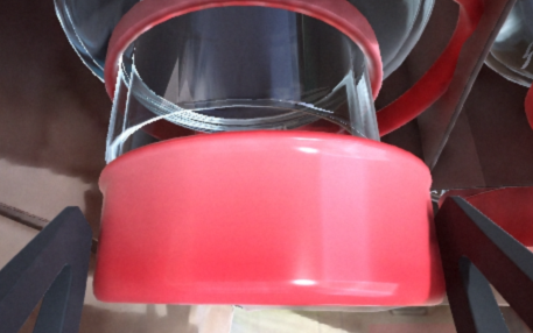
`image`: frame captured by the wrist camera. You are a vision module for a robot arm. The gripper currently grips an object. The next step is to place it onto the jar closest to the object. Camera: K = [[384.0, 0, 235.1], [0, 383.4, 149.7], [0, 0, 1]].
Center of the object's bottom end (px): (260, 192)
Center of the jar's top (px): (242, 174)
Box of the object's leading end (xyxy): [100, 128, 429, 221]
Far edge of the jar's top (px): (244, 212)
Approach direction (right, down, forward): [0.01, -0.90, 0.43]
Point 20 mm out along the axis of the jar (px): (242, 227)
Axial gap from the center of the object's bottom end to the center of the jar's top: 8 mm
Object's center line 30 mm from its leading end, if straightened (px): (262, 279)
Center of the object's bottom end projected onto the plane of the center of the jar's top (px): (260, 171)
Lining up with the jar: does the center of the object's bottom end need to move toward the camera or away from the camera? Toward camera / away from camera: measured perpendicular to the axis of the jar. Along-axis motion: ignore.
Away
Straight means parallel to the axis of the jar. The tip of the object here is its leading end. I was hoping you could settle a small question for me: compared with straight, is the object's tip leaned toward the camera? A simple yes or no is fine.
Yes
